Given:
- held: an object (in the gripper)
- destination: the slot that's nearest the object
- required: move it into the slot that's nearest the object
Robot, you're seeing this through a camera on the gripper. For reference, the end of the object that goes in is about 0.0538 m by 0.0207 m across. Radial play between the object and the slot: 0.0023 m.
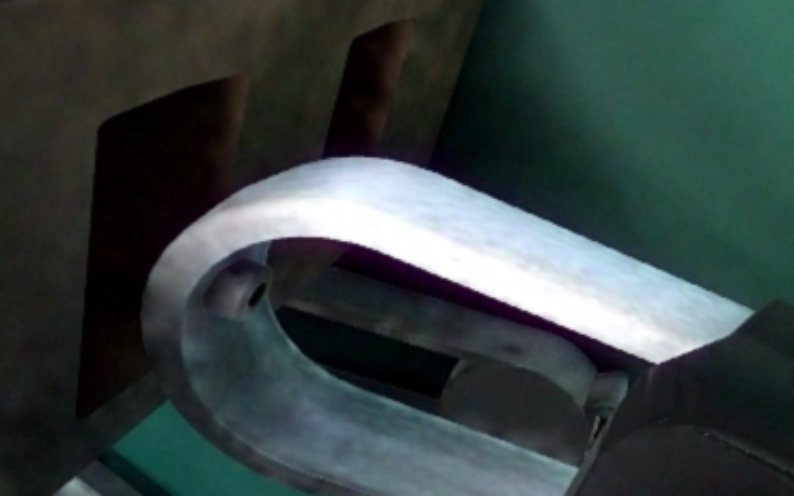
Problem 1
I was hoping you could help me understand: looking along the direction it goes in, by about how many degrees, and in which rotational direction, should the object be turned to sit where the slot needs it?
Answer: 6° counterclockwise
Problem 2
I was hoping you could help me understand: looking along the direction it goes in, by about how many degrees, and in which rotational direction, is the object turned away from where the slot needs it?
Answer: 6° clockwise
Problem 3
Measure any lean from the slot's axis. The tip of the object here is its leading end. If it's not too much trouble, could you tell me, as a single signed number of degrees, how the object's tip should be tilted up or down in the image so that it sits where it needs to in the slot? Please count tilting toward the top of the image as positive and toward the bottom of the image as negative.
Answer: +4°
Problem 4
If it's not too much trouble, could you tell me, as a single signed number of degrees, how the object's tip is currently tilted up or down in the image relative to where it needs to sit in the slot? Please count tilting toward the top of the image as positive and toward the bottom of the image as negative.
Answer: -4°
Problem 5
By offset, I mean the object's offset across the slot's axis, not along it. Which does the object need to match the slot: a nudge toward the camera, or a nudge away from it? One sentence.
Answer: It needs a nudge away from the camera.
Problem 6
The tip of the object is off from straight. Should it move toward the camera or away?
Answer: away
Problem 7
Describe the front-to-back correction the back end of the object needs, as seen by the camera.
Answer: Leaning toward the camera
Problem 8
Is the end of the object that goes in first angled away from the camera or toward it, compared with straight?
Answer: toward
